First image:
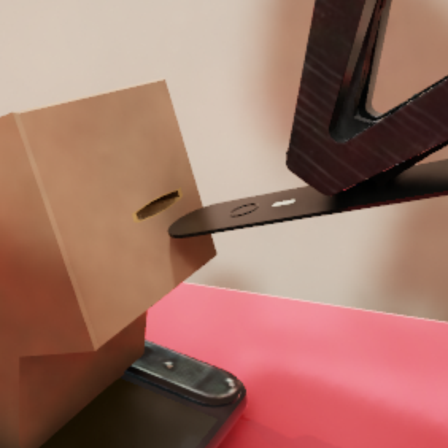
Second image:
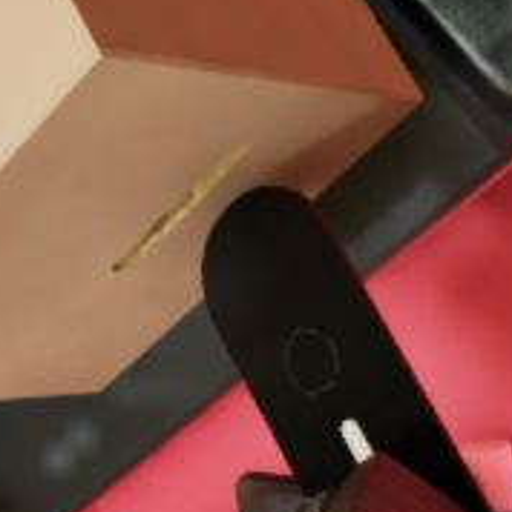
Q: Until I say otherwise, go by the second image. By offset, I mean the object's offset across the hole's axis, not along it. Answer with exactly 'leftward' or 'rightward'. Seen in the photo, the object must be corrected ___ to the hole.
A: leftward

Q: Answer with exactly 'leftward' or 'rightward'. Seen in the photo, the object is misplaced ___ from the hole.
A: rightward

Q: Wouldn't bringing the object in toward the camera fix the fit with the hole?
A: Yes
